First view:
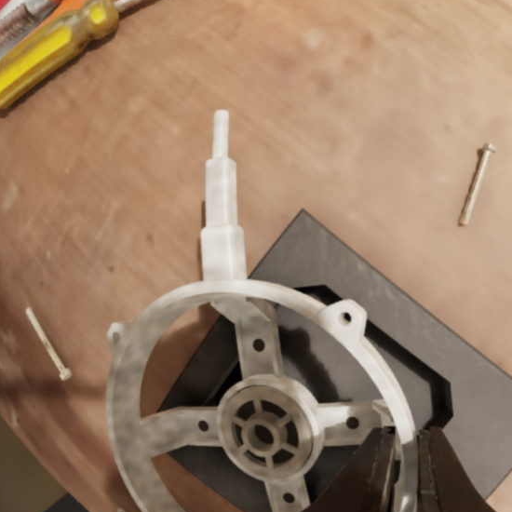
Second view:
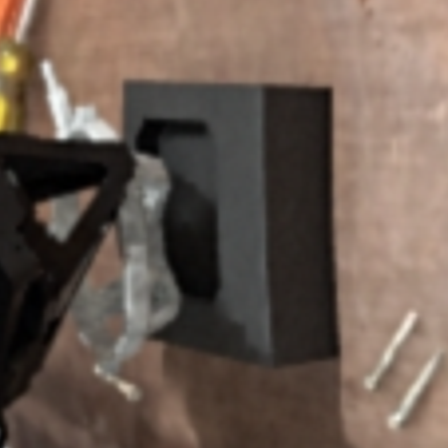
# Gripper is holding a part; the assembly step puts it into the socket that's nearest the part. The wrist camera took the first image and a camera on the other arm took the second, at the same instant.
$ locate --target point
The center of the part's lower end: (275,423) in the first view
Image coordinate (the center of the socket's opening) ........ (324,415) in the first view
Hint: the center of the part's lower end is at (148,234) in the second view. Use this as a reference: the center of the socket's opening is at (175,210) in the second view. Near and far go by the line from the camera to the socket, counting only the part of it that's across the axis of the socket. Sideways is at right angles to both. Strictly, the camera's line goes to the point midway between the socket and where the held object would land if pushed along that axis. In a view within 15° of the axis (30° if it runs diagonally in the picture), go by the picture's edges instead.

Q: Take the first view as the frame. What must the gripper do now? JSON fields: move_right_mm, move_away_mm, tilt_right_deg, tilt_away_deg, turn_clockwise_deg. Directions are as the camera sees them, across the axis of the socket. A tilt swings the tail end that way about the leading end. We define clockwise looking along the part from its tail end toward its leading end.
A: {"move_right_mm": 13.5, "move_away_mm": -6.2, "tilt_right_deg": 8, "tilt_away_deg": -2, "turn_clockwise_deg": 0}
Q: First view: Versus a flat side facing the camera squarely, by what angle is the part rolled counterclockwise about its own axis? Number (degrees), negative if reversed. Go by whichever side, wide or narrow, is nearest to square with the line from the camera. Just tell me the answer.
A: 7
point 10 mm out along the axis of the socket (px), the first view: (321,427)
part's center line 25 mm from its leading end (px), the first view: (243,454)
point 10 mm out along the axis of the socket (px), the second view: (155,211)
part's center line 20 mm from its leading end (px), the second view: (106,240)
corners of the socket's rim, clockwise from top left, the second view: (134,116), (216,121), (222,309), (139,292)
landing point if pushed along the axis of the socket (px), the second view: (162,233)
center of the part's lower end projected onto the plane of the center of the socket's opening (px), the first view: (279,415)
